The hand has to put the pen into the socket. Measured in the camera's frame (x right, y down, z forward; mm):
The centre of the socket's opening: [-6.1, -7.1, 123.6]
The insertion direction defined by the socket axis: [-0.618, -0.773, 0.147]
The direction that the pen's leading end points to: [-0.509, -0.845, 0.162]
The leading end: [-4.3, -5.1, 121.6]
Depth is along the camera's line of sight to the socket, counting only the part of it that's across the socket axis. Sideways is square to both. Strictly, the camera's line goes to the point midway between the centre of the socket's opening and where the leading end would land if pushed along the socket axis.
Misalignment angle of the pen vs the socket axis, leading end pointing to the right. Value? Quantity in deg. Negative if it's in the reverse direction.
7

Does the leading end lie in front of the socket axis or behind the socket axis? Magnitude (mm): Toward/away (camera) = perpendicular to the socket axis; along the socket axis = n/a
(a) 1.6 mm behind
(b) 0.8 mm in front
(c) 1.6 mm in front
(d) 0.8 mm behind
c

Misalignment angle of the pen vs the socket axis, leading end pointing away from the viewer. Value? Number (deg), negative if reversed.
1
